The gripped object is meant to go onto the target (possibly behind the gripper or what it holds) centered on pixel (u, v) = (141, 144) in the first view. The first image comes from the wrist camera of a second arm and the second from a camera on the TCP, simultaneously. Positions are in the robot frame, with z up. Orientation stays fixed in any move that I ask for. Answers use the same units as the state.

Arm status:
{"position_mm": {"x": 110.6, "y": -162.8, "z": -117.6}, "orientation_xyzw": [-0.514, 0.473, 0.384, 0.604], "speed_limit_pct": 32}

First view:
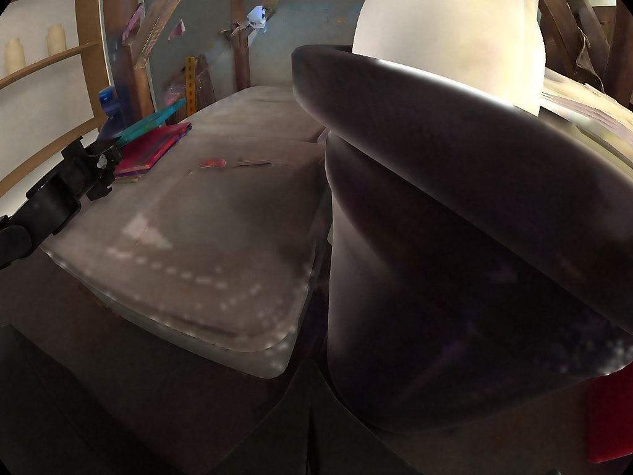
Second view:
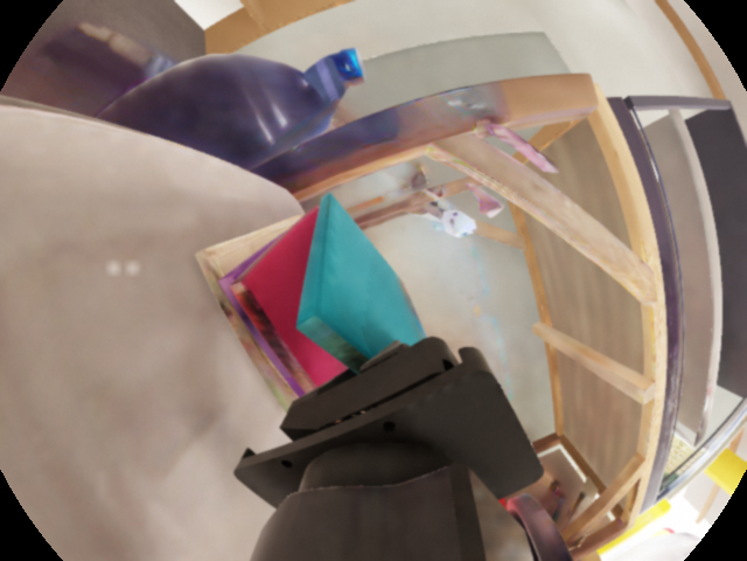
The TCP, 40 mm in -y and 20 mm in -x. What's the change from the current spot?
{"x": -20.0, "y": -40.0, "z": 0.0}
